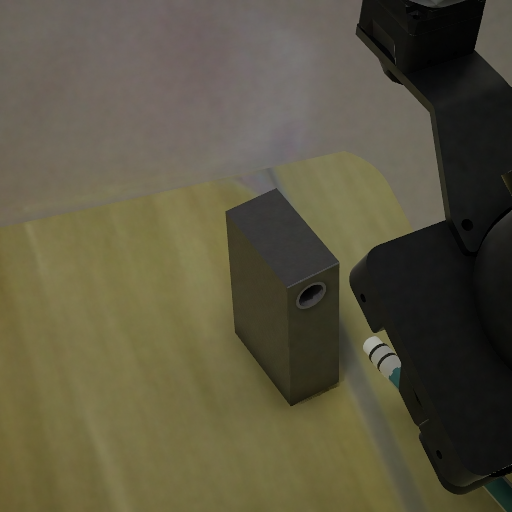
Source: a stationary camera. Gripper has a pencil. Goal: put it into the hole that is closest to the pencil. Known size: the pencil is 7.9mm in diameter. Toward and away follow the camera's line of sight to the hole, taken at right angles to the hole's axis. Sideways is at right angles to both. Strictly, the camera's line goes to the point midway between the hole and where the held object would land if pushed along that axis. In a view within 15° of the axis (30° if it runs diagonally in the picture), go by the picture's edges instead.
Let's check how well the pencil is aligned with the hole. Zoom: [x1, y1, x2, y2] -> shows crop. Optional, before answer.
[240, 240, 440, 440]
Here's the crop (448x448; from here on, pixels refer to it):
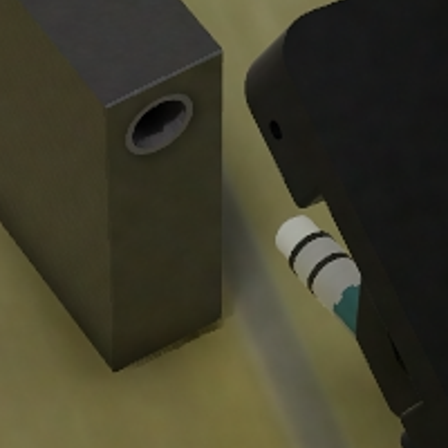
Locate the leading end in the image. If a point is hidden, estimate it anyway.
(291, 230)
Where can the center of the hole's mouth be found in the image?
(159, 124)
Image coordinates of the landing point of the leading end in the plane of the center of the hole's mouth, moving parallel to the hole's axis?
(186, 103)
